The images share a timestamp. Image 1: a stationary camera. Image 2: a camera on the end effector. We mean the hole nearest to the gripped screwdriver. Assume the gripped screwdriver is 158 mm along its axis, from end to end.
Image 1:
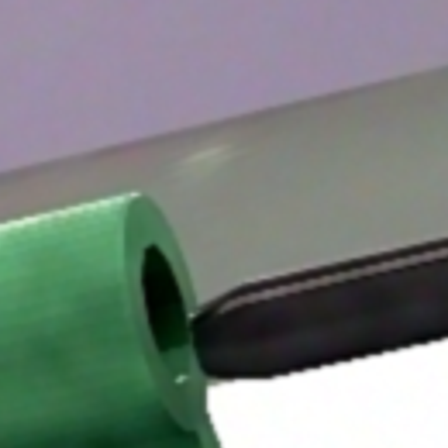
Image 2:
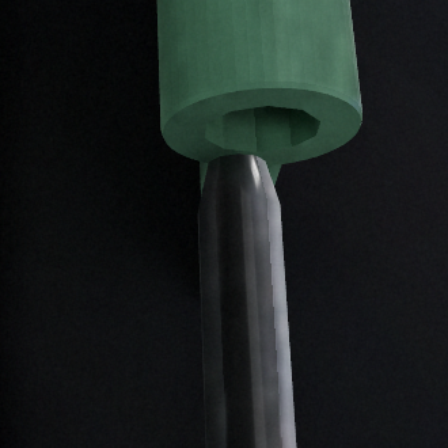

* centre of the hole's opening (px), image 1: [166, 312]
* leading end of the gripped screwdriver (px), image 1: [202, 342]
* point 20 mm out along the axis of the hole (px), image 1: [398, 259]
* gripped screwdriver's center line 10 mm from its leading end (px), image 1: [318, 316]
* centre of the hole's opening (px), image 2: [262, 129]
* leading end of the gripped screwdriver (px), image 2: [236, 164]
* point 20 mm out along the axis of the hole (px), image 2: [276, 328]
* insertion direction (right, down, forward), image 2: [-0.05, -0.88, 0.47]
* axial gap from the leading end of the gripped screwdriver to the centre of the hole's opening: 2.8 mm
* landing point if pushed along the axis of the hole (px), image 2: [234, 138]
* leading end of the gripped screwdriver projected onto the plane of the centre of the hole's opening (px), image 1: [169, 350]

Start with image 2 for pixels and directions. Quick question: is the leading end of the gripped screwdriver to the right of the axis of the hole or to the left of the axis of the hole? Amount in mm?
2.8 mm left

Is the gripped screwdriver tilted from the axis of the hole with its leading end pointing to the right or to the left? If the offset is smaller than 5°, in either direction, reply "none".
none

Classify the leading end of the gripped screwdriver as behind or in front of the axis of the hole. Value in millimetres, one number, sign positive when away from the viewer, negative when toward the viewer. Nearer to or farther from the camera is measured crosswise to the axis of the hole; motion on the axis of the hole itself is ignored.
1.9

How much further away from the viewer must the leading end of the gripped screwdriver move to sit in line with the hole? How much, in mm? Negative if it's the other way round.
-1.9
